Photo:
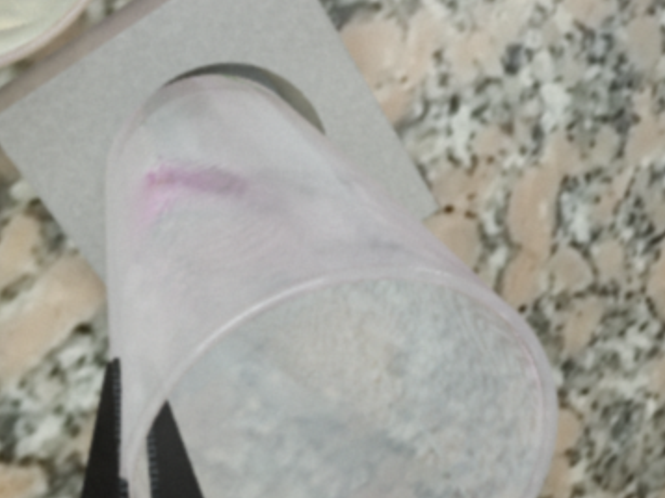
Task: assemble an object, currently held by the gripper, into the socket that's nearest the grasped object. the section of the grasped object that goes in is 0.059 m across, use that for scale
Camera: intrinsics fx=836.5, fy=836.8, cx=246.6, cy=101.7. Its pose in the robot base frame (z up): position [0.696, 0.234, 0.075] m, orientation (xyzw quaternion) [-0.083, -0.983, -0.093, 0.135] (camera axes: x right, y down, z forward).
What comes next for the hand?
Tilt the object's rear end 3° right and 9° up in the image, pivoting on its leading end. Move the object 7 mm right and 2 mm down in the image. Then push it straight in.
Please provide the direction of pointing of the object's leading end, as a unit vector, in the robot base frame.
[-0.08, -0.15, -0.99]
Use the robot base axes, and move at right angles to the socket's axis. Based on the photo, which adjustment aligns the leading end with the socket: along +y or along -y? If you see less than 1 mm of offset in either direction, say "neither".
+y
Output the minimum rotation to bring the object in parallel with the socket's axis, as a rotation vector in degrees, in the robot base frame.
[8, -4, 0]
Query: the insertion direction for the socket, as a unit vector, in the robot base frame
[0.00, 0.00, -1.00]
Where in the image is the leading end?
[208, 170]
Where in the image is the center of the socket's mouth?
[226, 172]
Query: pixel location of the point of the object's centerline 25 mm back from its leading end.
[227, 210]
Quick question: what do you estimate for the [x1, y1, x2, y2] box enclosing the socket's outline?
[116, 63, 329, 278]
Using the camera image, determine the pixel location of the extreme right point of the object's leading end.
[305, 165]
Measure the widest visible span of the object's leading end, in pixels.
203
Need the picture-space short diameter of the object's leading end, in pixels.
183
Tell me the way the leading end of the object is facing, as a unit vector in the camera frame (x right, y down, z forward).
[-0.23, -0.31, 0.92]
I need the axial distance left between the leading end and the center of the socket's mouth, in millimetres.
5
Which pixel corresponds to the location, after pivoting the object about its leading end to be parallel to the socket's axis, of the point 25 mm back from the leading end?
[232, 194]
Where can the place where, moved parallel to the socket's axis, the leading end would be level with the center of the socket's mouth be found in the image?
[203, 165]
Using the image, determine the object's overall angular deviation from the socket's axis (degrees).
9
